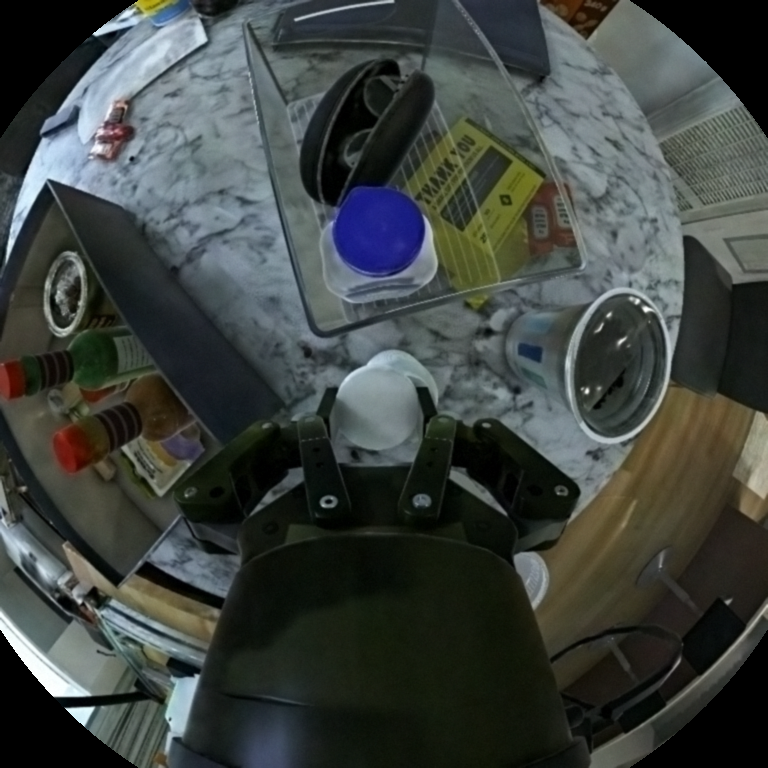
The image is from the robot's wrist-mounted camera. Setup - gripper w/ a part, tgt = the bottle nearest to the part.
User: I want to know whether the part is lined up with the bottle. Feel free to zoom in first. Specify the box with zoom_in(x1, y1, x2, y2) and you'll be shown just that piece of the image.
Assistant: zoom_in(270, 300, 470, 500)
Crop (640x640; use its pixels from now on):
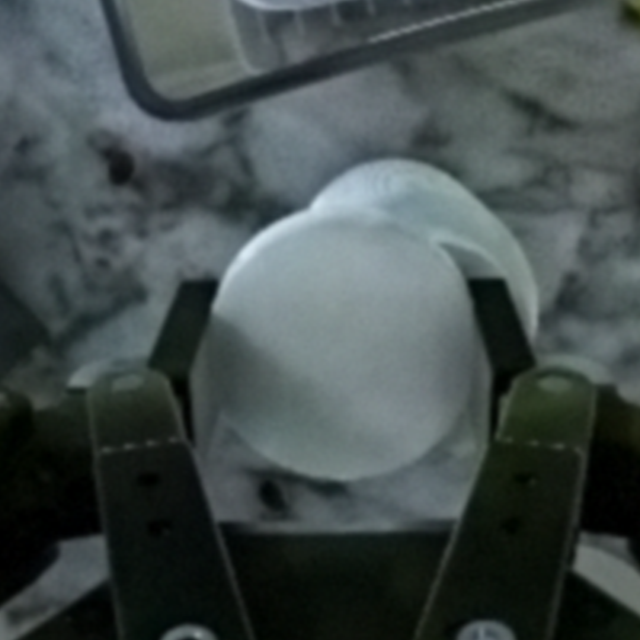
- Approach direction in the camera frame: [-0.03, -0.20, 0.98]

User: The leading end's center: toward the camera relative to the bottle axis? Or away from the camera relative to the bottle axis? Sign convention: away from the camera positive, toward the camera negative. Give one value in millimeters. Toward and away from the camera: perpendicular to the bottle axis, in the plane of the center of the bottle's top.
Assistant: -8

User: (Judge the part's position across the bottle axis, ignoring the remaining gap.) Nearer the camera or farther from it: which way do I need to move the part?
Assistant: Farther from it.
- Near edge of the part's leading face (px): (316,206)
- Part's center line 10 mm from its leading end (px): (343,353)
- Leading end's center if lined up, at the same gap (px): (429,360)
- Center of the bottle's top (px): (425,349)

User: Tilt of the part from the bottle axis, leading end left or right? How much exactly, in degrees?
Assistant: Right, 0.9°

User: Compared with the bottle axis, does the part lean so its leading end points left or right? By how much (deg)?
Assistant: Right, 0.9°
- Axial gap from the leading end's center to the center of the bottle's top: 7 mm

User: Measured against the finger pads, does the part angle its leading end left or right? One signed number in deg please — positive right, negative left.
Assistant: -0.8
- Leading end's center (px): (343,334)
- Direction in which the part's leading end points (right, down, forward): [-0.03, -0.26, 0.97]
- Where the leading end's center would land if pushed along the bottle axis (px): (342,324)
